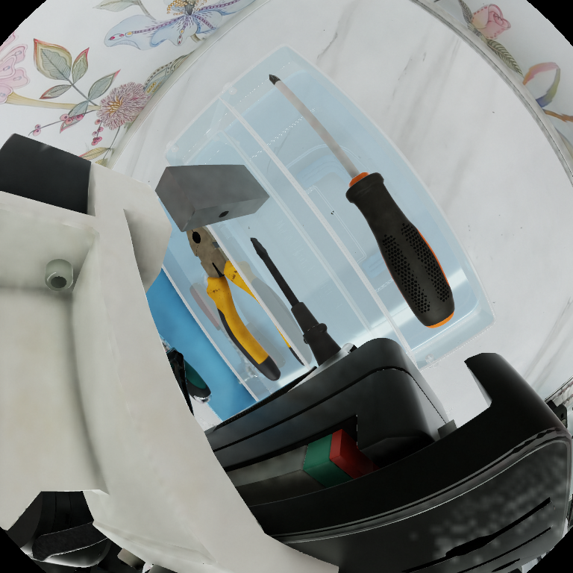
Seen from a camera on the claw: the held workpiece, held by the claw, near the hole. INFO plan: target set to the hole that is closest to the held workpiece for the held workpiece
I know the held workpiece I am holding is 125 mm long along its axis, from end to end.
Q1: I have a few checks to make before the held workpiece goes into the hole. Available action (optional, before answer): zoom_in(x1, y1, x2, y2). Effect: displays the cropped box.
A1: zoom_in(180, 180, 280, 280)
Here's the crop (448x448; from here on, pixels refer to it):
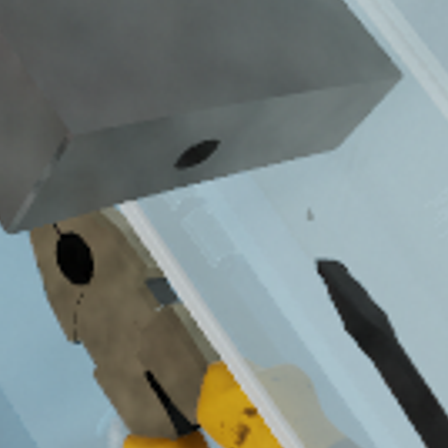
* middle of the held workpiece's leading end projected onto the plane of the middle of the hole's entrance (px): (241, 147)
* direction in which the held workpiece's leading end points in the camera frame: [-0.51, -0.78, 0.37]
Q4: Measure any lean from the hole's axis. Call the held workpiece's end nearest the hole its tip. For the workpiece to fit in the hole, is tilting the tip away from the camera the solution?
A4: No
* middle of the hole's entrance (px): (197, 154)
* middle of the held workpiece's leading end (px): (326, 260)
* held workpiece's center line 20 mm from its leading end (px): (400, 374)
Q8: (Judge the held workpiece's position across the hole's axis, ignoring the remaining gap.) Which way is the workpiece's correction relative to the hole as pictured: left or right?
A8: Left
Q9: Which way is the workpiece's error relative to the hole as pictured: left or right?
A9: Right
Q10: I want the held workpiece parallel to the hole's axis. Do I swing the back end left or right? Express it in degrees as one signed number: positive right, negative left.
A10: 3
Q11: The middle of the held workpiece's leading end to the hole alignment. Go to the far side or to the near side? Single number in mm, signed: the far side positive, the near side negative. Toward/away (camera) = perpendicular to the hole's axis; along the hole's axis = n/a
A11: -7.8
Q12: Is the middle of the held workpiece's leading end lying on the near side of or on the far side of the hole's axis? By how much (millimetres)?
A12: 7.8 mm to the far side
